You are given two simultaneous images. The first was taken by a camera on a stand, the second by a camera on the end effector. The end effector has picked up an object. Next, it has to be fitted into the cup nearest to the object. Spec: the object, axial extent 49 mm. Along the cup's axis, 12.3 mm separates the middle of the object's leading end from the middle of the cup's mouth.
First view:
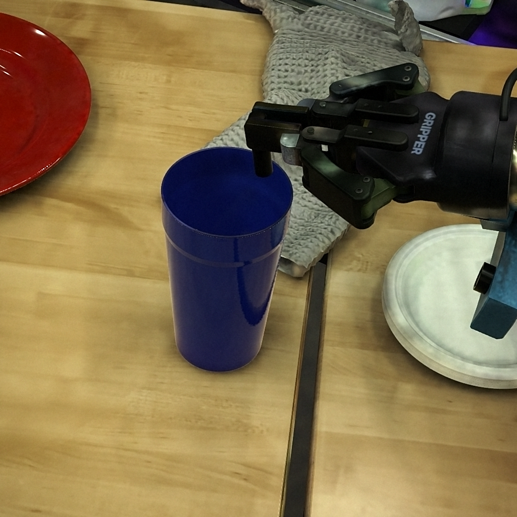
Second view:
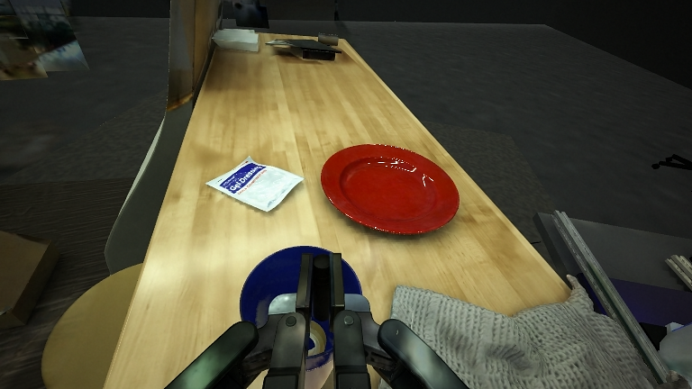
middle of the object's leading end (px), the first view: (263, 171)
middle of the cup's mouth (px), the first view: (227, 190)
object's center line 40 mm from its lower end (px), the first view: (258, 125)
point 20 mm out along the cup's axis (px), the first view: (228, 167)
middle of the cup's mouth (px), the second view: (303, 293)
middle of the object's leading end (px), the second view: (322, 312)
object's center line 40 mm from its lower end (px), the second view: (322, 270)
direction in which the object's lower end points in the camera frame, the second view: [-0.05, 0.83, 0.55]
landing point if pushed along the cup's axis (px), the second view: (321, 321)
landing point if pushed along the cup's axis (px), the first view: (262, 185)

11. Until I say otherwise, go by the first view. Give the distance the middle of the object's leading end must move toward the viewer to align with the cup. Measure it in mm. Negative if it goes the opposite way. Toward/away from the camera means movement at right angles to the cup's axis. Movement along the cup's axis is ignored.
7

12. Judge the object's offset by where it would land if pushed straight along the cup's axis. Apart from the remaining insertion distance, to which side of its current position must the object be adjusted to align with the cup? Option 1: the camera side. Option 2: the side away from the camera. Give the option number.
1

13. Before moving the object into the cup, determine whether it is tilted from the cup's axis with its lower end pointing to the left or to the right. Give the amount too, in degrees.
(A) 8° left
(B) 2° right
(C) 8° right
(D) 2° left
C

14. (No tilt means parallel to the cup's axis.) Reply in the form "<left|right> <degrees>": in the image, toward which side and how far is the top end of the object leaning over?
left 8

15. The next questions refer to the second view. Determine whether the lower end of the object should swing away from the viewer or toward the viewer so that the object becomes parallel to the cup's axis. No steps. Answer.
away
